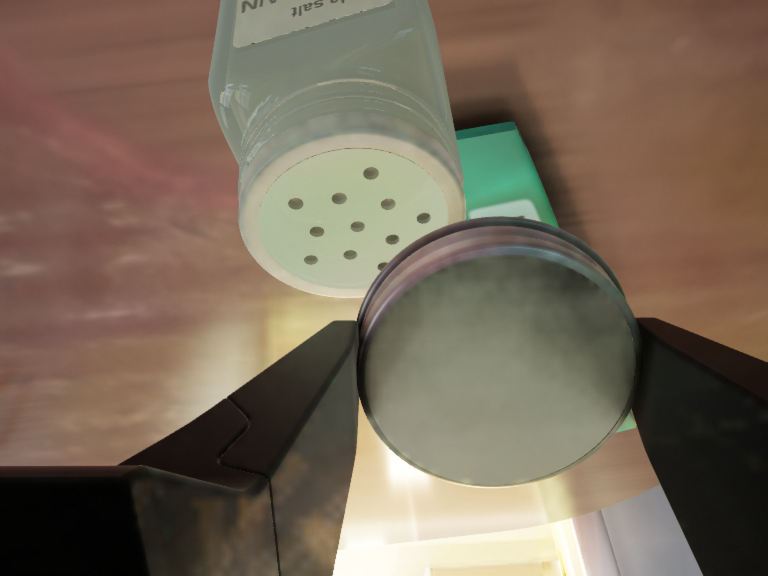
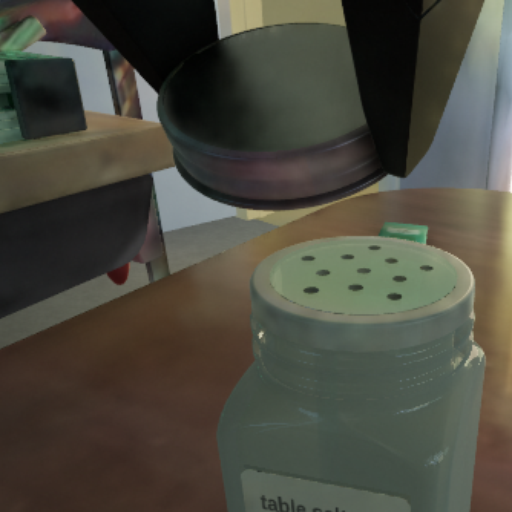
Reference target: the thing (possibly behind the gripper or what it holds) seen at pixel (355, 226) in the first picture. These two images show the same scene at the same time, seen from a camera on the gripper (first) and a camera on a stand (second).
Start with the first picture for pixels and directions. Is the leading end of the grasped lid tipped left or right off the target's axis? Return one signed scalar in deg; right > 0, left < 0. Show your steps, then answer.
Leading end at (490, 345)
10 mm back along its center line: (497, 377)
If it were straight, that would be at (502, 397)
The difference has a component of 3.1 px left
At about 6.59 px/mm, that's 3.1 / 6.59 = 0.5 mm
Its back end leans asin(0.5 / 10) = 3° that way, so its leading end points right
=> 3
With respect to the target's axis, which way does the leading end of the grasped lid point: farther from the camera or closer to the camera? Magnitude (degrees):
Farther, 26°
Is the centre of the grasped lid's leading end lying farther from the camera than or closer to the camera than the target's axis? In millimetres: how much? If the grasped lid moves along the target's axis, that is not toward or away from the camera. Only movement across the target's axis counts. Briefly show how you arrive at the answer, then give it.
The first picture: leading end at (490, 345), target at (355, 226)
The second picture: leading end at (299, 131), target at (364, 271)
Let g be the gap along the axis, d the offset away from the first picture's camera, and s the offset to the right in the first picture
s ≈ 19.0 mm
In the first picture it looks 21.2 mm out along the axis: 0.7 g + 0.71 d - 0.09 s = 21.2
In the second picture it looks 26.1 mm out along the axis: 0.92 g + 0.36 d + 0.17 s = 26.1
Solving: g = 19.9 mm, d = 12.6 mm
=> Farther, 12.6 mm
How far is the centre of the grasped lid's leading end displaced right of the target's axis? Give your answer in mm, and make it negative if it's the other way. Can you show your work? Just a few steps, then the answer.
Leading end at (490, 345), target at (355, 226)
Gap along the axis ≈ 20.1 mm
Pushed straight on, it lands at (469, 256)
Its miss has a component of 107.2 px right
Scale that way ≈ 5.63 px/mm
Offset = 107.2 / 5.63 = 19.0 mm
=> 19.0
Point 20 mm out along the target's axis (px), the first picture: (363, 317)
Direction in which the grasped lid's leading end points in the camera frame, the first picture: [0.03, -0.41, 0.91]
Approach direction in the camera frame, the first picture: [-0.09, -0.76, 0.65]
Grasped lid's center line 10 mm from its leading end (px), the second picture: (286, 82)
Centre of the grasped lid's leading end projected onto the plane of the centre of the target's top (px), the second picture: (304, 233)
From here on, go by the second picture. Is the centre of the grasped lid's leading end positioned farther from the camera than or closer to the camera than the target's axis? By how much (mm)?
Farther, 19.9 mm
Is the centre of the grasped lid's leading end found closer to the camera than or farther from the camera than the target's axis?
Farther
